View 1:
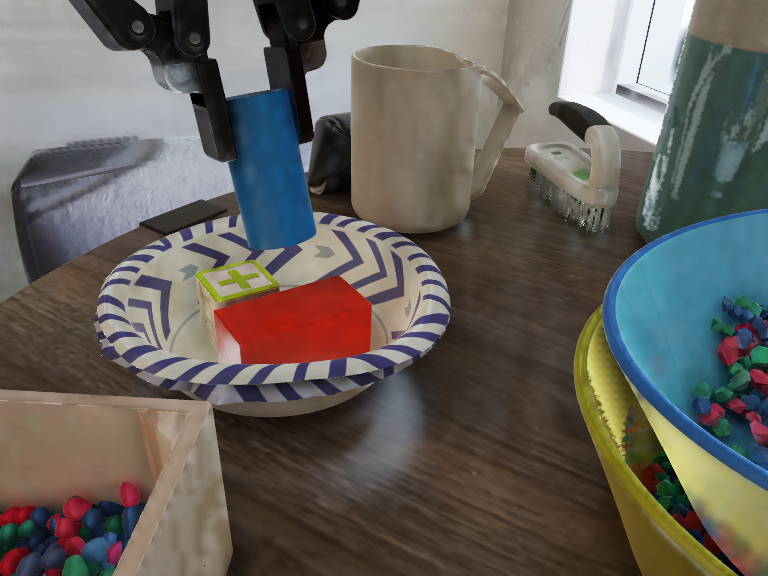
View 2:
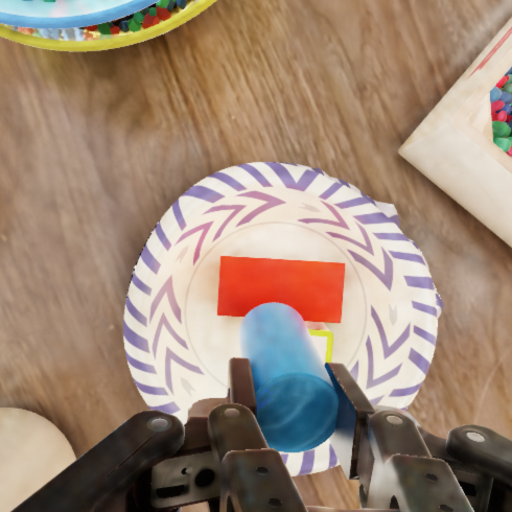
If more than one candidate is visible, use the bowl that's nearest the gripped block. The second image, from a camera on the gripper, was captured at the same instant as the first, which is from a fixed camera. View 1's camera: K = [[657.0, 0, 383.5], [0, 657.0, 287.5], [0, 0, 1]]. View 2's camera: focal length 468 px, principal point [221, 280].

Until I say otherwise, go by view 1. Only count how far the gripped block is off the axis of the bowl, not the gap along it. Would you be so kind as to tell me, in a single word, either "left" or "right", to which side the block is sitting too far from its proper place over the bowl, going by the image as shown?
right

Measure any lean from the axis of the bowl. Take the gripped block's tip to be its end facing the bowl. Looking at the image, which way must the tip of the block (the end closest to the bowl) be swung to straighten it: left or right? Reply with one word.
left

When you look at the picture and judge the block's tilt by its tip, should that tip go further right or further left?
The tip should go further left.

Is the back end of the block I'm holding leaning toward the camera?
No.

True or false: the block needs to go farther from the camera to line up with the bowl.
False

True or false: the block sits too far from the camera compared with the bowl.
True
